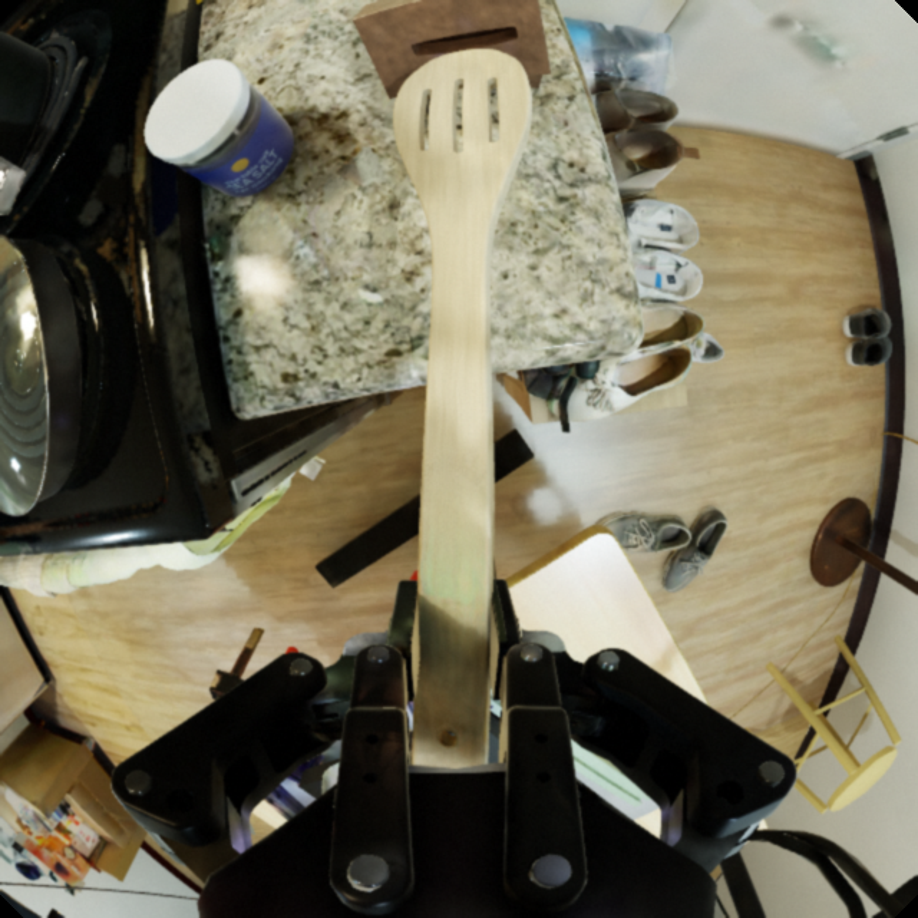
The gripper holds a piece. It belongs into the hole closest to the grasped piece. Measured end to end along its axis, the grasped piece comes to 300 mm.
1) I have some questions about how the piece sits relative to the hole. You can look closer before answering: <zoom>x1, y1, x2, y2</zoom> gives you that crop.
<zoom>240, 0, 780, 540</zoom>
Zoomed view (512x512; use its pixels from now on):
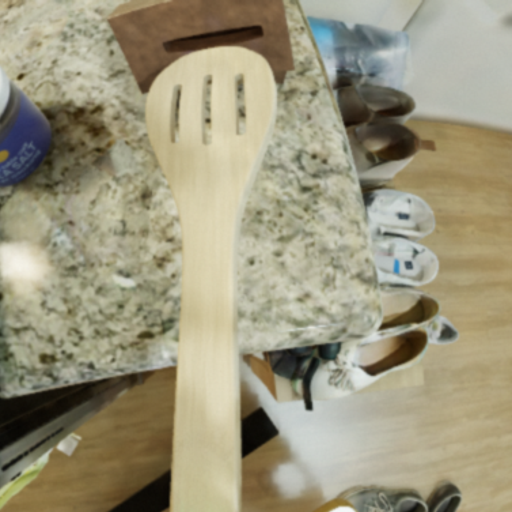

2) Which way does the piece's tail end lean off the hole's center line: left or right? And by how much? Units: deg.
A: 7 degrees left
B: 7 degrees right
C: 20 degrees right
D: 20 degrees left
B

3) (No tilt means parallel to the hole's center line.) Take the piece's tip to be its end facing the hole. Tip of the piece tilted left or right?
Left

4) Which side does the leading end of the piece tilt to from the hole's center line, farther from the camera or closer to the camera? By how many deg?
closer, 11 degrees

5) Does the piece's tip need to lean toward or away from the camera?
It needs to lean away from the camera.

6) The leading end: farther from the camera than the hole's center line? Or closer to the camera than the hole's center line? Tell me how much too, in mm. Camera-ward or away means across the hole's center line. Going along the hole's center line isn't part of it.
closer, 5.2 mm

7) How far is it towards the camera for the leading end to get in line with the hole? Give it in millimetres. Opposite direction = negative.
-5.2

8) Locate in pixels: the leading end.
(212, 51)

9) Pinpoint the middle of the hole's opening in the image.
(212, 39)

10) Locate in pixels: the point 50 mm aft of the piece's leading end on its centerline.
(210, 111)

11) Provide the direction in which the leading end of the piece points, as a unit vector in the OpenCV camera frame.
[0.02, -1.00, 0.04]

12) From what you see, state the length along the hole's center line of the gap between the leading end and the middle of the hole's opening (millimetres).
31.4 mm

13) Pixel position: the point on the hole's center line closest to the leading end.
(207, 59)

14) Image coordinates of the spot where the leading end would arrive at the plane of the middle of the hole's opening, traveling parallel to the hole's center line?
(217, 32)

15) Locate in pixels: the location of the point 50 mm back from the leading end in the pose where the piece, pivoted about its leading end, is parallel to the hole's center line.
(201, 92)
